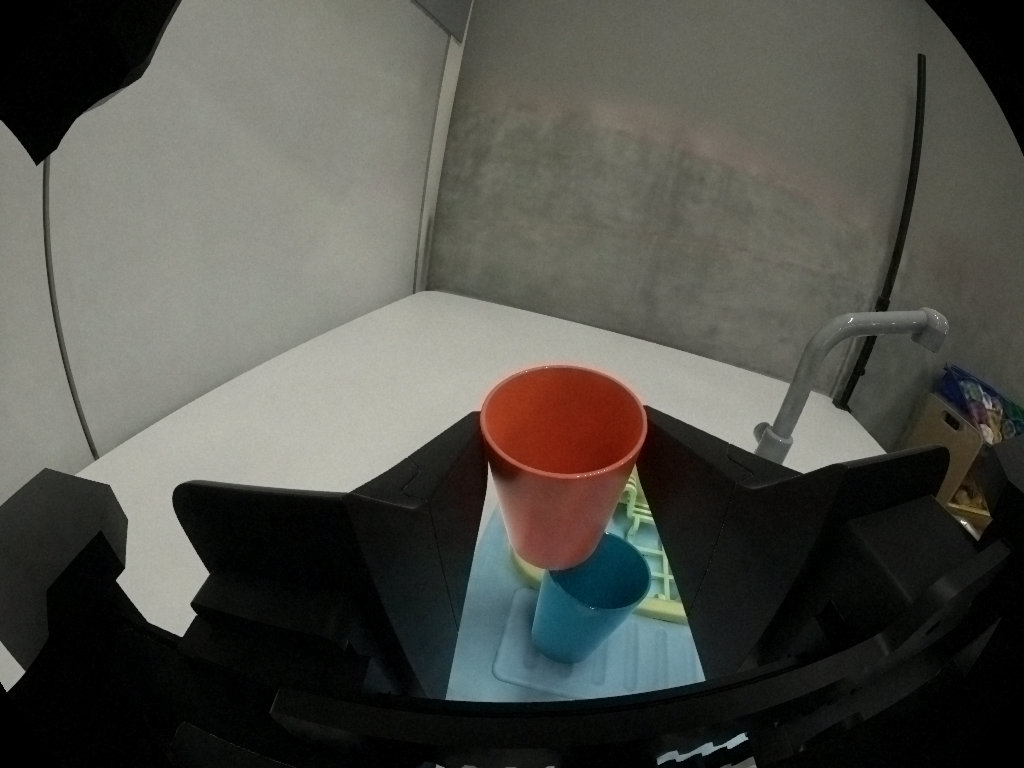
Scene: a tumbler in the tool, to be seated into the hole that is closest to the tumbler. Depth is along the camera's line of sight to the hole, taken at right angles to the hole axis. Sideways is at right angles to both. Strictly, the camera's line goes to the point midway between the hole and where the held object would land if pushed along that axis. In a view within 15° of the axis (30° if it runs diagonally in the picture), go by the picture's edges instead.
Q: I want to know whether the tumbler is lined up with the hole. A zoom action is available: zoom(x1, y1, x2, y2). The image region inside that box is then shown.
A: zoom(350, 350, 720, 720)
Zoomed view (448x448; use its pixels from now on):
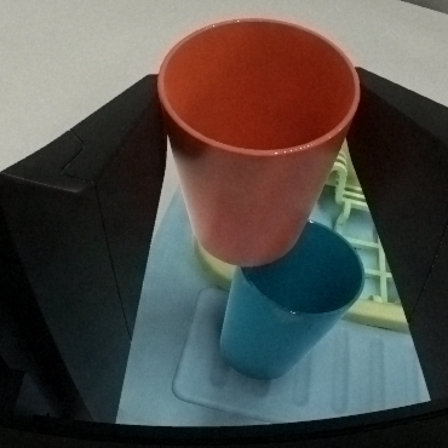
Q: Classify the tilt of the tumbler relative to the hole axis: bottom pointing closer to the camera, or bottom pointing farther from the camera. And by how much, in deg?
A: Farther, 15°
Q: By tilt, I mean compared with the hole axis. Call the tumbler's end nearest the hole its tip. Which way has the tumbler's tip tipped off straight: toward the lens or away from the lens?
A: Away from the lens, by 15°.
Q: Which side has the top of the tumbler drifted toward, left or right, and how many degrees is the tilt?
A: Left, 5°
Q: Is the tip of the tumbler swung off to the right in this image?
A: Yes.
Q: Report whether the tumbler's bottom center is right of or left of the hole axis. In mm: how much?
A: Left, 20.3 mm
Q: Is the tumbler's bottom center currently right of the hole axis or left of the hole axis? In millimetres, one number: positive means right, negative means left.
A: -20.3
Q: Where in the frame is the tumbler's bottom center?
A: (246, 219)
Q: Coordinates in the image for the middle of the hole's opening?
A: (303, 262)
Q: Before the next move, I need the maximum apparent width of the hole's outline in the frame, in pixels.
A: 123 px
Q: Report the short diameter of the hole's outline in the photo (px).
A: 88 px
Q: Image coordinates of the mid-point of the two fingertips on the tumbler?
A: (250, 93)
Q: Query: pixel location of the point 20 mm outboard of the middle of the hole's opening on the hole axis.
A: (324, 218)
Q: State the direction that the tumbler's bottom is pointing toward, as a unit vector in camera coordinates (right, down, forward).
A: [0.03, 0.80, 0.60]
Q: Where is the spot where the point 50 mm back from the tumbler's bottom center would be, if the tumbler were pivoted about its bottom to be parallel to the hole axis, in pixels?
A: (296, 61)
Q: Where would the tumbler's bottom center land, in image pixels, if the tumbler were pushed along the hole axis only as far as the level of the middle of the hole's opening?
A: (234, 256)
